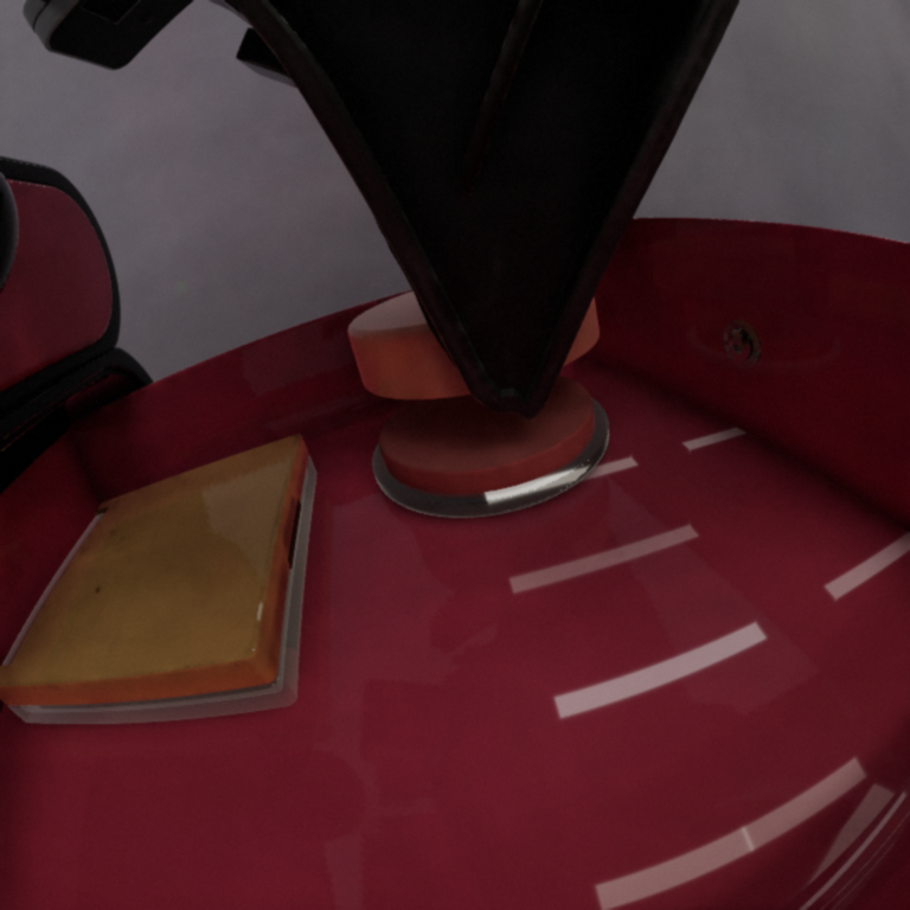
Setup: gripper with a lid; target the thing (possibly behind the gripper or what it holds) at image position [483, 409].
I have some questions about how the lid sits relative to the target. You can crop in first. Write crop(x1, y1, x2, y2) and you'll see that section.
crop(240, 200, 650, 610)
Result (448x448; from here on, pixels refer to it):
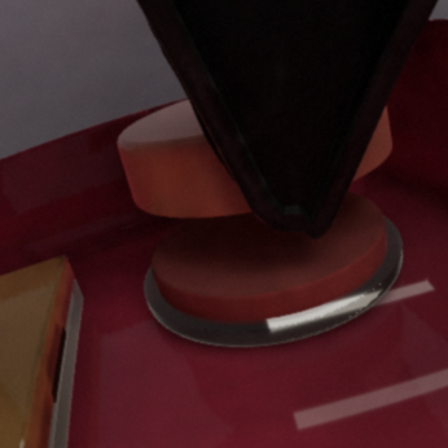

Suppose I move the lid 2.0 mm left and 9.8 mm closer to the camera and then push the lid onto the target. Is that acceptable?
Yes. It's already straight, so go ahead.
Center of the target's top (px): [265, 228]
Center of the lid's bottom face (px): [260, 160]
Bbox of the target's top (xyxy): [149, 184, 385, 294]
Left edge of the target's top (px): [150, 253]
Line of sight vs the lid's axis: 74 degrees
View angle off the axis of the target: 66 degrees
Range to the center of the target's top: 9.9 cm
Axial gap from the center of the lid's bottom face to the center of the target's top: 11.5 mm
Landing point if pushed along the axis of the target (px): [270, 209]
